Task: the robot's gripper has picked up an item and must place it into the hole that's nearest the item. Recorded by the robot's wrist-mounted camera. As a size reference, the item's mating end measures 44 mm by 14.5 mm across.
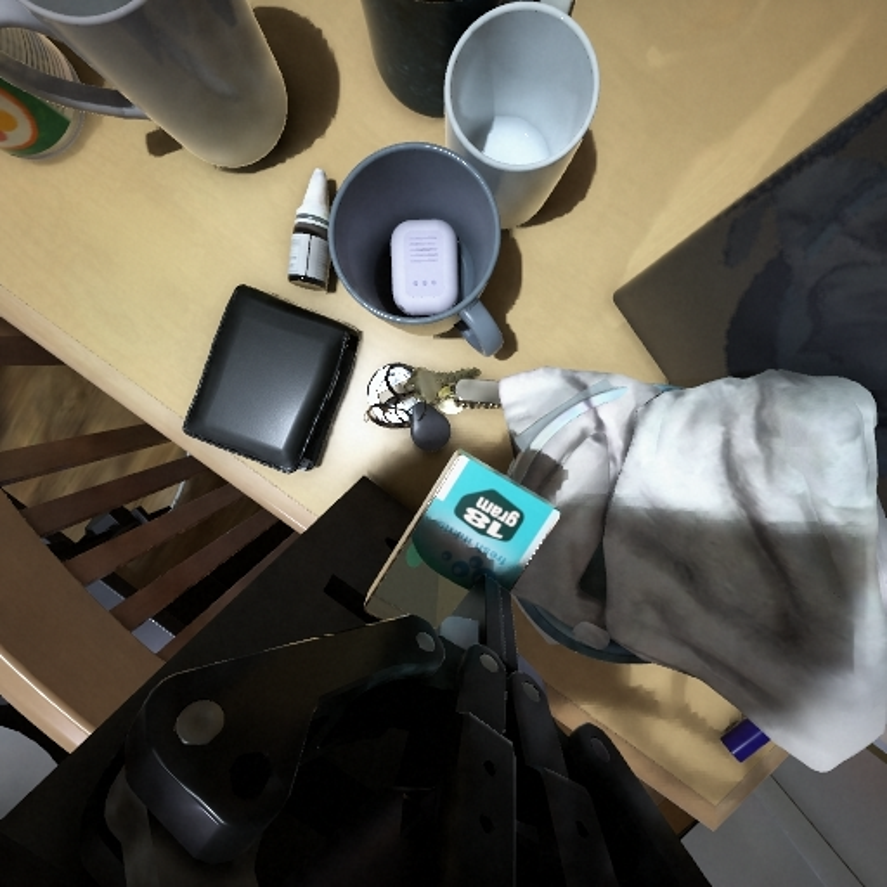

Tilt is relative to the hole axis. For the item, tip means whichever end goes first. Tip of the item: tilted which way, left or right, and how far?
7° to the right

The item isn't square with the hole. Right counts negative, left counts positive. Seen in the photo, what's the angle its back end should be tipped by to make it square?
-7°

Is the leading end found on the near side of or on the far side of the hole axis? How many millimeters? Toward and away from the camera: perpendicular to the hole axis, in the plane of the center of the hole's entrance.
near side, 5.1 mm

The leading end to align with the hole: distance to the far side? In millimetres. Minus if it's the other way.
+5.1

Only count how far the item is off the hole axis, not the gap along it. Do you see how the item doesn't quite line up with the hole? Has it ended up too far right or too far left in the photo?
It's ended up too far right.

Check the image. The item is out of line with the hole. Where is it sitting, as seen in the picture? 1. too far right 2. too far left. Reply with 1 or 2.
1

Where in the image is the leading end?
[412, 627]

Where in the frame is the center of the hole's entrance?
[371, 613]

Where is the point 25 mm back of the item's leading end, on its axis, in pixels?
[445, 574]

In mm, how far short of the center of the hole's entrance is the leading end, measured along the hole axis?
10.4 mm

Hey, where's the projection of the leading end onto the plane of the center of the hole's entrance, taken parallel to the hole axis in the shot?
[396, 647]
